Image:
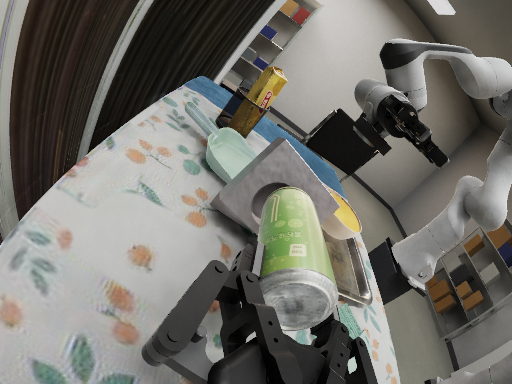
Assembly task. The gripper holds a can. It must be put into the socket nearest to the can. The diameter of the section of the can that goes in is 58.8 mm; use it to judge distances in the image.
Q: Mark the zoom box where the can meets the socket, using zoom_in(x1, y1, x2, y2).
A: zoom_in(200, 110, 410, 320)
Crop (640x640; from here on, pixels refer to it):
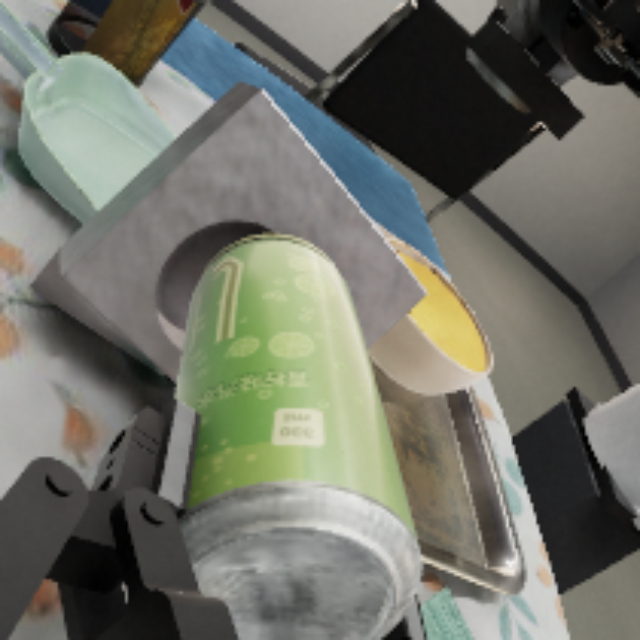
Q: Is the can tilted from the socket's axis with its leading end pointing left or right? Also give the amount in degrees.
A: 14° right
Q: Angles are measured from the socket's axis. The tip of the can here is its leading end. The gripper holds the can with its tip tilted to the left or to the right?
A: The tip is tilted to the right.
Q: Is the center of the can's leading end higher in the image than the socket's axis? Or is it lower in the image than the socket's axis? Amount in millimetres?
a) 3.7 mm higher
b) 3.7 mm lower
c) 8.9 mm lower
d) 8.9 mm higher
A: a
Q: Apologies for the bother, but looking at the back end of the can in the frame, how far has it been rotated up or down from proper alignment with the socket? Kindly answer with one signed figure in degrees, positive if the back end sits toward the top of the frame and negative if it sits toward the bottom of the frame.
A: -3°
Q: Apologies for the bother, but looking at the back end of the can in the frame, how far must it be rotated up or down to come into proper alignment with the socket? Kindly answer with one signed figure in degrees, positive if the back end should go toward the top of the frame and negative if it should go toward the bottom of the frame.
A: +3°
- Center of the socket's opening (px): [231, 294]
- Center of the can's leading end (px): [270, 304]
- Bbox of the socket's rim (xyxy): [155, 220, 303, 363]
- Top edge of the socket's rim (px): [233, 220]
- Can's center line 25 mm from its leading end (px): [272, 336]
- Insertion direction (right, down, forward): [-0.15, -0.30, 0.94]
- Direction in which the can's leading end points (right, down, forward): [0.10, -0.36, 0.93]
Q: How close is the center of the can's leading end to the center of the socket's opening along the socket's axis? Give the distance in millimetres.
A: Unclear at this size: probably 7 to 37 mm. A closer look would settle it.
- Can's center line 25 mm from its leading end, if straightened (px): [290, 331]
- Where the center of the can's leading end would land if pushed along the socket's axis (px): [255, 284]
